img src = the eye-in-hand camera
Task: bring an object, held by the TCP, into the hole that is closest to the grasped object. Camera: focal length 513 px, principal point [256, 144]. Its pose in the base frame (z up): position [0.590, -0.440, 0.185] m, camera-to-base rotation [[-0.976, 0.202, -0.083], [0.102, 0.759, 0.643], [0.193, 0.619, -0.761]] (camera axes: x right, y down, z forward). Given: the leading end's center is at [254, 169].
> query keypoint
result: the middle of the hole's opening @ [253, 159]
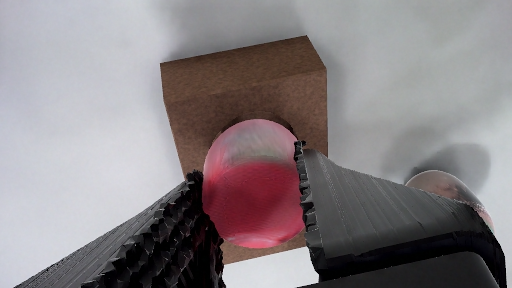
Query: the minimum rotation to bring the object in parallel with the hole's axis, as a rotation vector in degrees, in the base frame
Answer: [1, -7, 0]
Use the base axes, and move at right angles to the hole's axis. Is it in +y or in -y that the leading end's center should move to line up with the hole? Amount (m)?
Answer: +y, 0.0093 m
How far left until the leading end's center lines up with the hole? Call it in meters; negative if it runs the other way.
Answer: -0.0005
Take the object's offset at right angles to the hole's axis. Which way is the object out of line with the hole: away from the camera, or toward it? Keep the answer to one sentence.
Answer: It is out of line toward the camera.
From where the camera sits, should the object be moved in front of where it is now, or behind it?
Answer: behind
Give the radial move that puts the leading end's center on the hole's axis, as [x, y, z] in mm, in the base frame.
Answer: [-1.5, 9.3, 0.0]
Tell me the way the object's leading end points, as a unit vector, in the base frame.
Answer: [-0.12, -0.02, -0.99]
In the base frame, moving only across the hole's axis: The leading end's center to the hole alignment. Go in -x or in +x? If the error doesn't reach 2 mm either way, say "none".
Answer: none
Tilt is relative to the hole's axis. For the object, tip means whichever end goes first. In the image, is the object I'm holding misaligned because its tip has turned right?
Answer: Yes
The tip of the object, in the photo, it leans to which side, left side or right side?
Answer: right
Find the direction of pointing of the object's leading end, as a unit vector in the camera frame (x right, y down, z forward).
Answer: [-0.07, -0.65, 0.75]
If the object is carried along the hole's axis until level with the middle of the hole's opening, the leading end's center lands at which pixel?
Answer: [245, 137]
